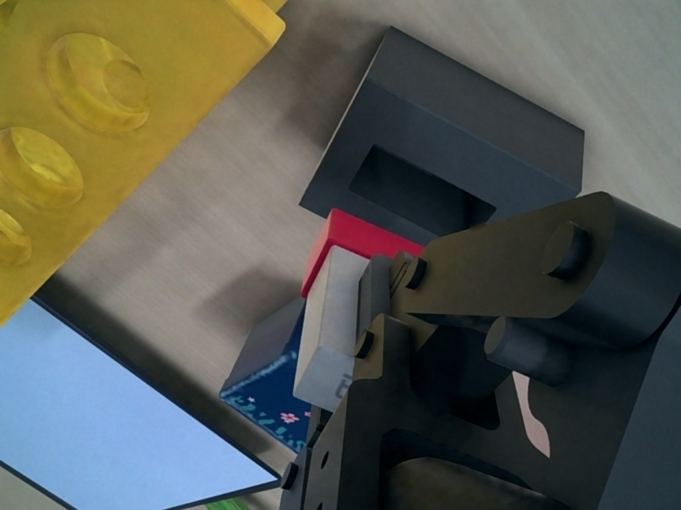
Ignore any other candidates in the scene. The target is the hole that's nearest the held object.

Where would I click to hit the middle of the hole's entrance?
(420, 198)
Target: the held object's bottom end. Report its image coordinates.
(383, 261)
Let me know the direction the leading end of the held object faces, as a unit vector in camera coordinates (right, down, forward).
[0.04, -0.41, 0.91]
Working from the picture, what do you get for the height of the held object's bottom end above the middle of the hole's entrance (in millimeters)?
26
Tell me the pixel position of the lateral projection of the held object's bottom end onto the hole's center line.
(402, 258)
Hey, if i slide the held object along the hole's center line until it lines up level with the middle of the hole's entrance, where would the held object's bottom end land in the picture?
(403, 201)
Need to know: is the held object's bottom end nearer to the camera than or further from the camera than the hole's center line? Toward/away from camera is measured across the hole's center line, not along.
Further
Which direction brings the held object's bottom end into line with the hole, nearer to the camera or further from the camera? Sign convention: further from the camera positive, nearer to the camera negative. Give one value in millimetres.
-3
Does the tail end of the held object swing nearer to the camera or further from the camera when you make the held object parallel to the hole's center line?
Further
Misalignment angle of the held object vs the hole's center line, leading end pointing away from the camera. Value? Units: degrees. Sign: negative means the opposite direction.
21
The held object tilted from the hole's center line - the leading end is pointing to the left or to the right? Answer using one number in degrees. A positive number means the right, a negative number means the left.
-8
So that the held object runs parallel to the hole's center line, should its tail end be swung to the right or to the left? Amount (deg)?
8° left
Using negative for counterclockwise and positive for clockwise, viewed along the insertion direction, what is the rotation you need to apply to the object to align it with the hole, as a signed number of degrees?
+2°
